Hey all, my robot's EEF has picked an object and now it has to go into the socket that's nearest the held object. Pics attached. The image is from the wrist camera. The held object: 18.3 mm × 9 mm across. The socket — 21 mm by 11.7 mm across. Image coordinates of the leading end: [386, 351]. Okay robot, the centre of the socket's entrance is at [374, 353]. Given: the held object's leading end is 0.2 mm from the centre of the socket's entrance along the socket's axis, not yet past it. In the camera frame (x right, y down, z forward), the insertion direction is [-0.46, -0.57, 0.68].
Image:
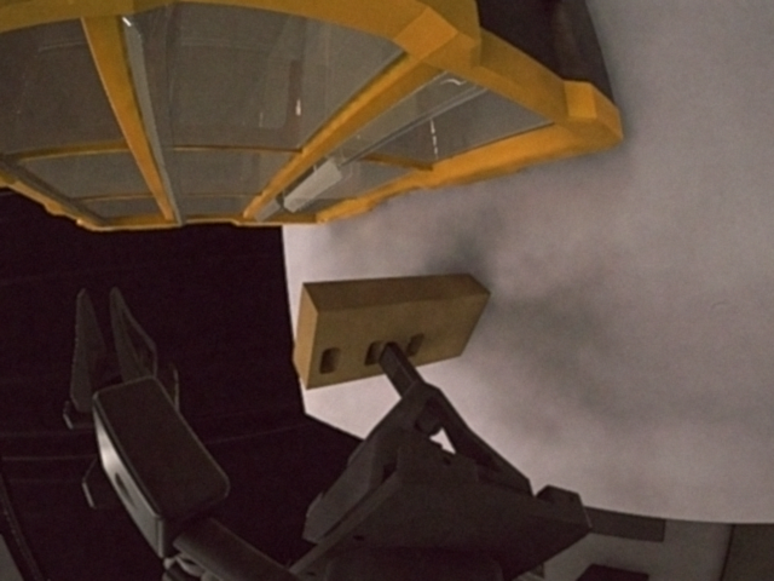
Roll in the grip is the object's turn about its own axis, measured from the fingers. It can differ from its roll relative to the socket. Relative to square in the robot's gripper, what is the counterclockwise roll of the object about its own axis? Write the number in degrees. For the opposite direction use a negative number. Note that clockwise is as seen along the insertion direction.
11

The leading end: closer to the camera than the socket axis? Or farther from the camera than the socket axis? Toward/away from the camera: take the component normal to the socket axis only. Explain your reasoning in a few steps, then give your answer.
Leading end at [386, 351], socket at [374, 353]
Gap along the axis ≈ 0.2 mm
Pushed straight in, it lands at [386, 351]
Its miss has a component of 4.4 px farther from the camera
Scale that way ≈ 0.97 px/mm
Offset = 4.4 / 0.97 = 4.5 mm
Final answer: farther

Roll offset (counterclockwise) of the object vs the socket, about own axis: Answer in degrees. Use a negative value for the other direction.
-5

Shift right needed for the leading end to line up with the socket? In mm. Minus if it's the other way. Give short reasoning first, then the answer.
Leading end at [386, 351], socket at [374, 353]
Gap along the axis ≈ 0.2 mm
Pushed straight in, it lands at [386, 351]
Its miss has a component of 10.7 px right
Scale that way ≈ 1.68 px/mm
Offset = 10.7 / 1.68 = 6.4 mm
Final answer: -6.4
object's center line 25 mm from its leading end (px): [406, 381]
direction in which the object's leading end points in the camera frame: [-0.46, -0.57, 0.68]
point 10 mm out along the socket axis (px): [382, 365]
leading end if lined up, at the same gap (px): [374, 353]
